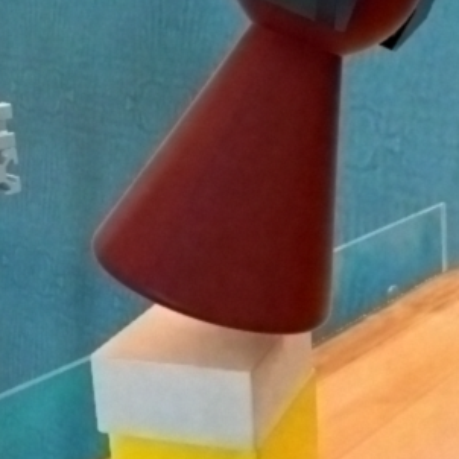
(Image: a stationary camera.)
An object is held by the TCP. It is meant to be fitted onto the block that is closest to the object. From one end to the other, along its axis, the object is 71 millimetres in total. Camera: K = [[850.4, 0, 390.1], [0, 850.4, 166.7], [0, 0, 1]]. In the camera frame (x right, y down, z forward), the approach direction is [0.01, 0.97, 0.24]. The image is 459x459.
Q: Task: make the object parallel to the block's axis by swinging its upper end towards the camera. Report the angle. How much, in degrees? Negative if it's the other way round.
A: 1
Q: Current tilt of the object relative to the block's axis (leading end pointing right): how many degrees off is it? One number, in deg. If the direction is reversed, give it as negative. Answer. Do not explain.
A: -22
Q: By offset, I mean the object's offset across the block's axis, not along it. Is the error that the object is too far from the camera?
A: No
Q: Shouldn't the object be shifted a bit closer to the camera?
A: No
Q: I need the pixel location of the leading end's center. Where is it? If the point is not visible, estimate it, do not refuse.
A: [212, 280]
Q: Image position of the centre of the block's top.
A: [207, 326]
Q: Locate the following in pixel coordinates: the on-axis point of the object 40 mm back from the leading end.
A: [296, 46]
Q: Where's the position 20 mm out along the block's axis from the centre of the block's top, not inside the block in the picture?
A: [199, 216]
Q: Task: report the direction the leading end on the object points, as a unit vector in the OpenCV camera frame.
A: [-0.35, 0.93, 0.13]
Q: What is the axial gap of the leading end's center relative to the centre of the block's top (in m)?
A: 0.0116 m
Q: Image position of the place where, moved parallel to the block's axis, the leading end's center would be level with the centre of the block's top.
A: [217, 347]
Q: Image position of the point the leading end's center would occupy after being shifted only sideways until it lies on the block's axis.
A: [202, 263]
